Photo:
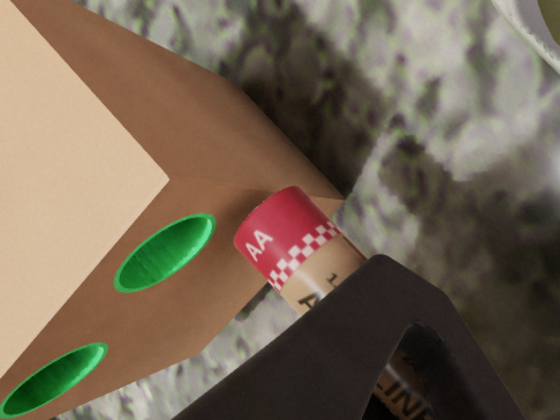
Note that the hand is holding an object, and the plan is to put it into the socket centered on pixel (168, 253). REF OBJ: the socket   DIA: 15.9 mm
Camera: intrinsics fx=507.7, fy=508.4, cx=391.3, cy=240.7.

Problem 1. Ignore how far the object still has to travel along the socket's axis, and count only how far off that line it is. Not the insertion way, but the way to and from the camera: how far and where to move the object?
1.7 mm closer to the camera
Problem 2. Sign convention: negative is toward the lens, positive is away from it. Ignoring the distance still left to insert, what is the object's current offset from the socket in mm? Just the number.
1.7
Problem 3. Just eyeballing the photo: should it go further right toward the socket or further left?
It should go further left.
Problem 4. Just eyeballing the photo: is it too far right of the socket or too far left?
It's too far right.
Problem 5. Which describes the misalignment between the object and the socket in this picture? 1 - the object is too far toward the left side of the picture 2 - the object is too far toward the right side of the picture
2
